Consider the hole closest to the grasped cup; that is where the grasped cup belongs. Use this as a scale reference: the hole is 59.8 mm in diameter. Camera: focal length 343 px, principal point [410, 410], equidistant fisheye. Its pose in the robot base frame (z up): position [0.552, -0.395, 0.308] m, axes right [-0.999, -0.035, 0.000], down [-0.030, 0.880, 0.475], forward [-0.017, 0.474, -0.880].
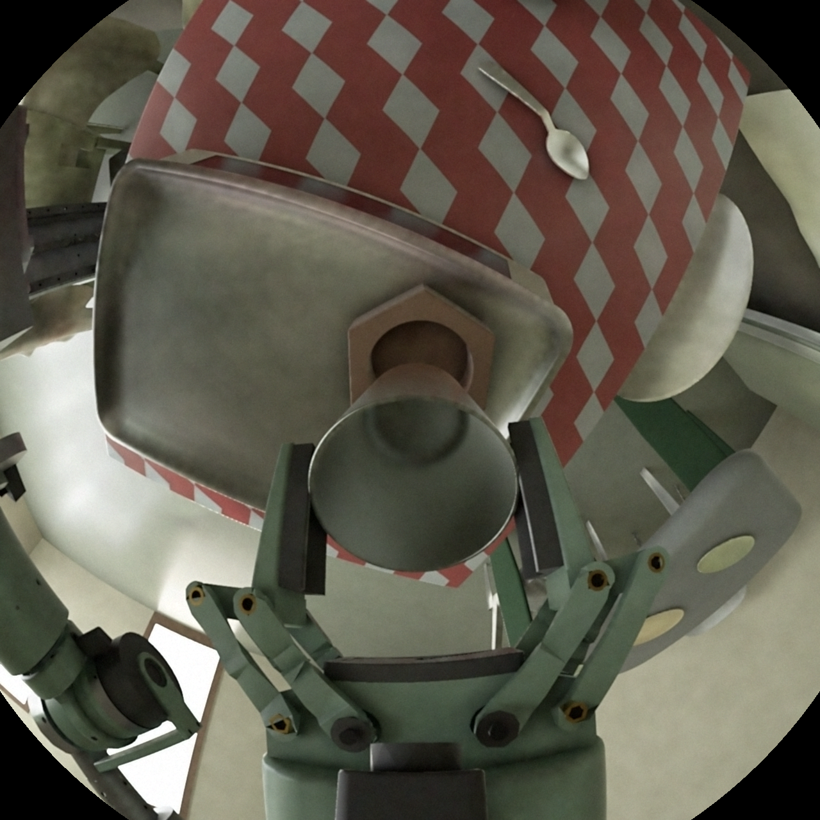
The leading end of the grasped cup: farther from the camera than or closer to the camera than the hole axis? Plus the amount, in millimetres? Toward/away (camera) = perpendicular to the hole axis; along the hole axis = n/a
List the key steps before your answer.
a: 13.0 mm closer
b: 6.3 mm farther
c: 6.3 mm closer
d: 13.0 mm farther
Leading end at [416, 414], hole at [420, 372]
Gap along the axis ≈ 25.4 mm
Pushed straight in, it lands at [415, 393]
Its miss has a component of 21.0 px farther from the camera
Scale that way ≈ 1.61 px/mm
Offset = 21.0 / 1.61 = 13.0 mm
So: d
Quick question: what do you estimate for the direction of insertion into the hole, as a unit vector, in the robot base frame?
[0.00, 0.00, -1.00]
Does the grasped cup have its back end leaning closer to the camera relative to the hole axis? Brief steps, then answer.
Leading end at [416, 414]
50 mm back along its center line: [414, 461]
If it were straight, that would be at [418, 477]
The difference has a component of 15.2 px closer to the camera
At about 2.04 px/mm, that's 15.2 / 2.04 = 7.5 mm
Its back end leans asin(7.5 / 50) = 9° that way, so its leading end points farther from the camera
So: Yes
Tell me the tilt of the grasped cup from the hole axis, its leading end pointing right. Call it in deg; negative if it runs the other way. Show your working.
Leading end at [416, 414]
50 mm back along its center line: [414, 461]
If it were straight, that would be at [418, 477]
The difference has a component of 2.3 px left
At about 2.62 px/mm, that's 2.3 / 2.62 = 0.9 mm
Its back end leans asin(0.9 / 50) = 1° that way, so its leading end points right
So: 1
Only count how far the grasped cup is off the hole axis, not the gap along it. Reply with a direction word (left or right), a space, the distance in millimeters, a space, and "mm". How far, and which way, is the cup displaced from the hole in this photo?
left 3.5 mm
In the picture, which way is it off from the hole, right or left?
left
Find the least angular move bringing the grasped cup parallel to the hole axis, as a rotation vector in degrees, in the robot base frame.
[-8, -2, 0]
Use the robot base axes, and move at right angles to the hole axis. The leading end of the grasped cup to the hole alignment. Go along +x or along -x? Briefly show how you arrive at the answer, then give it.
Move right ≈ 3.5 mm, along [-1.00, -0.09, 0.00]
Move farther from the camera ≈ -13.0 mm, along [-0.09, 1.00, 0.00]
x: 3.5 × -1.0 + -13.0 × -0.09 = -2.3 mm
So: -x
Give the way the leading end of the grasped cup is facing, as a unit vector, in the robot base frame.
[-0.03, 0.15, -0.99]
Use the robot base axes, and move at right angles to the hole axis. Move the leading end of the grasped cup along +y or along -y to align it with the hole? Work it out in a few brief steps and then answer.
Move right ≈ 3.5 mm, along [-1.00, -0.09, 0.00]
Move farther from the camera ≈ -13.0 mm, along [-0.09, 1.00, 0.00]
y: 3.5 × -0.09 + -13.0 × 1.0 = -13.3 mm
So: -y
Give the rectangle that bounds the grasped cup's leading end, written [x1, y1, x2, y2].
[363, 362, 468, 461]
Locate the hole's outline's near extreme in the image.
[417, 320]
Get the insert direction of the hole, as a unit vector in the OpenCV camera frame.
[0.00, -0.47, 0.88]
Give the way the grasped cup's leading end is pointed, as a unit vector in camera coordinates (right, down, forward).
[0.03, -0.34, 0.94]
